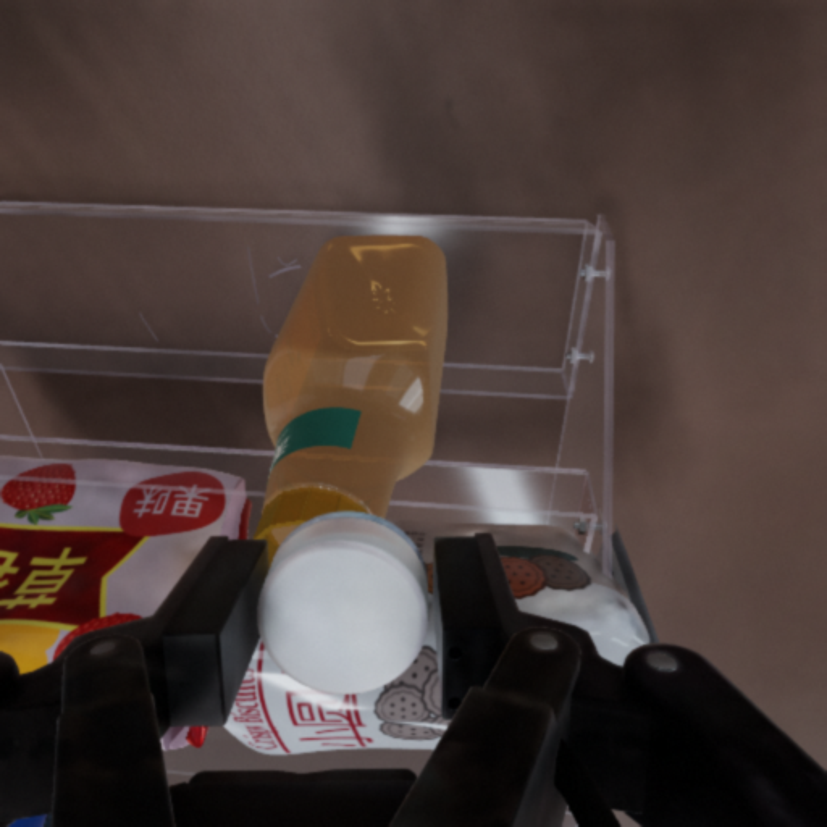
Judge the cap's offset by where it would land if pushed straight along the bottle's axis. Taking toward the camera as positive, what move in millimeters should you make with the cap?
-12.1 mm
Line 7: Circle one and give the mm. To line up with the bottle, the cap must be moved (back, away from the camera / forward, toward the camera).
Back, away from the camera, 12.1 mm
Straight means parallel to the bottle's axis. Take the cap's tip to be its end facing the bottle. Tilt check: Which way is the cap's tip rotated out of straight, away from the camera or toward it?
The tip is rotated 25° away from the camera.
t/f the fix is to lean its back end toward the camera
false
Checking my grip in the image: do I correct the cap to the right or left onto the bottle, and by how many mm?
Left, 11.1 mm
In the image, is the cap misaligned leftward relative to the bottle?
No
